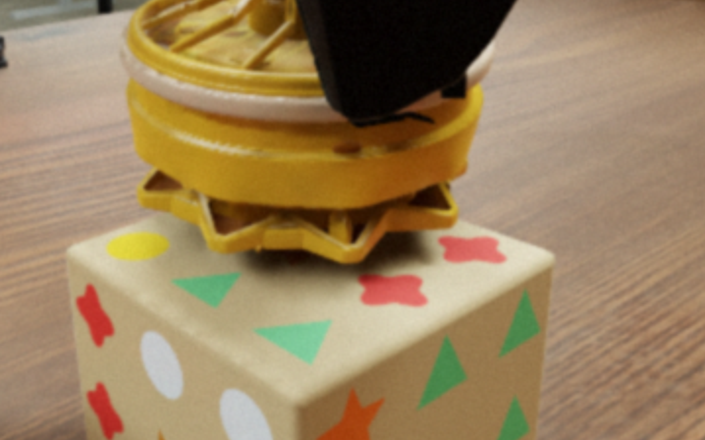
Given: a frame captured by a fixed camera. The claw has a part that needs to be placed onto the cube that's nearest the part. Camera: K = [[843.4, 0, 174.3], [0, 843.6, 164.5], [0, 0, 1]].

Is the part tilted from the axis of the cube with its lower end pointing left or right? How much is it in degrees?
2° left

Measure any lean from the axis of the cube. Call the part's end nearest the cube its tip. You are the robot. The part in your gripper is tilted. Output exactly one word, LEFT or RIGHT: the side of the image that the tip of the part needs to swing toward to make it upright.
RIGHT

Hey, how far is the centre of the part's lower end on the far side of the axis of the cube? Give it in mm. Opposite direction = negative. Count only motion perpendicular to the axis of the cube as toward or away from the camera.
12.0

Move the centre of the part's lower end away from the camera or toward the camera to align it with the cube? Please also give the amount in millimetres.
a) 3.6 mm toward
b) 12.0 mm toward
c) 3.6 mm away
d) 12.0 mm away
b

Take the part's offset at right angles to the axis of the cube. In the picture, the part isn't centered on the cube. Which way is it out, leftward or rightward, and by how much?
Leftward, 0.6 mm

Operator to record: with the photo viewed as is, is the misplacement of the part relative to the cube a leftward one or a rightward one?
Leftward

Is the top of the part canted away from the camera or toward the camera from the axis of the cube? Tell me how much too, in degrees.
6° toward

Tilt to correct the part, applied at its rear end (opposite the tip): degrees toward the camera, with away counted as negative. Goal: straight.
-6°

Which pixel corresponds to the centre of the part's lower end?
(297, 174)

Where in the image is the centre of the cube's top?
(301, 246)

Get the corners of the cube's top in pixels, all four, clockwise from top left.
(61, 242), (301, 160), (562, 251), (300, 396)

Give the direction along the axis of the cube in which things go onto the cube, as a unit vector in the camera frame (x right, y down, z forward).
[0.05, 0.93, 0.35]

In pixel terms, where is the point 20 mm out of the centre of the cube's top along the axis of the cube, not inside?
(301, 111)

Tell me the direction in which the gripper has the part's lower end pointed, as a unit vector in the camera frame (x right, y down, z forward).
[0.03, 0.89, 0.45]

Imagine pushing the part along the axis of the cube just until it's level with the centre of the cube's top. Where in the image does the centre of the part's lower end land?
(297, 211)

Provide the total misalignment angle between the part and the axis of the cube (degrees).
6
